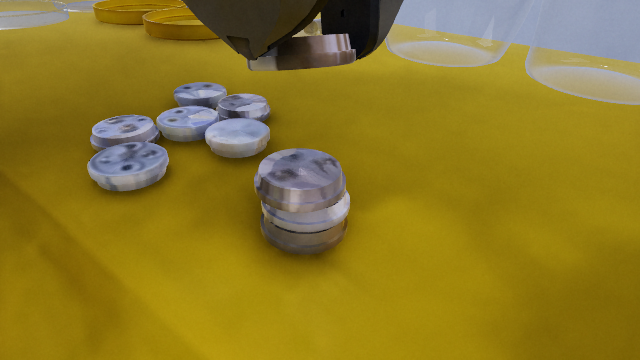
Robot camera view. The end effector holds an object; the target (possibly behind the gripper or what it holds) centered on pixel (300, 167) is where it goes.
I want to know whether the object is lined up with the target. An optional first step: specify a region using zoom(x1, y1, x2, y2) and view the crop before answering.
zoom(160, 0, 420, 260)
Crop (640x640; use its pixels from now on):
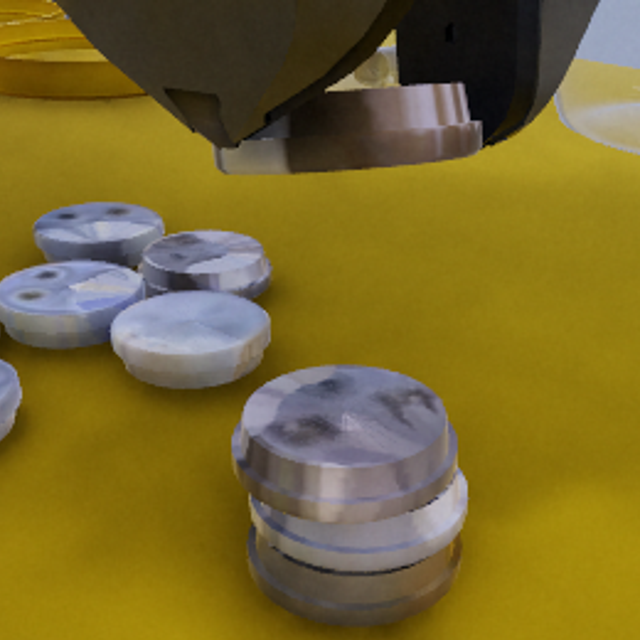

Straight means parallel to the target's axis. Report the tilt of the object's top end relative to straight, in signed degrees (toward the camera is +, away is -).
-13°

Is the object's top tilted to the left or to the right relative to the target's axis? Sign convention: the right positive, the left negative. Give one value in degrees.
-5

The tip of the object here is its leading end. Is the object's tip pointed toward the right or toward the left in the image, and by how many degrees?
Toward the right, 5°

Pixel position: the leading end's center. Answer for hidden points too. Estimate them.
(349, 162)

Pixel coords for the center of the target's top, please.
(345, 411)

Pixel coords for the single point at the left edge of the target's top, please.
(241, 411)

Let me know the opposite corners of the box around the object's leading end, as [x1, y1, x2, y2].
[216, 151, 480, 175]

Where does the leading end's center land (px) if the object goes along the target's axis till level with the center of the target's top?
(347, 411)

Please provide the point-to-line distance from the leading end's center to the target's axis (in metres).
0.0003 m
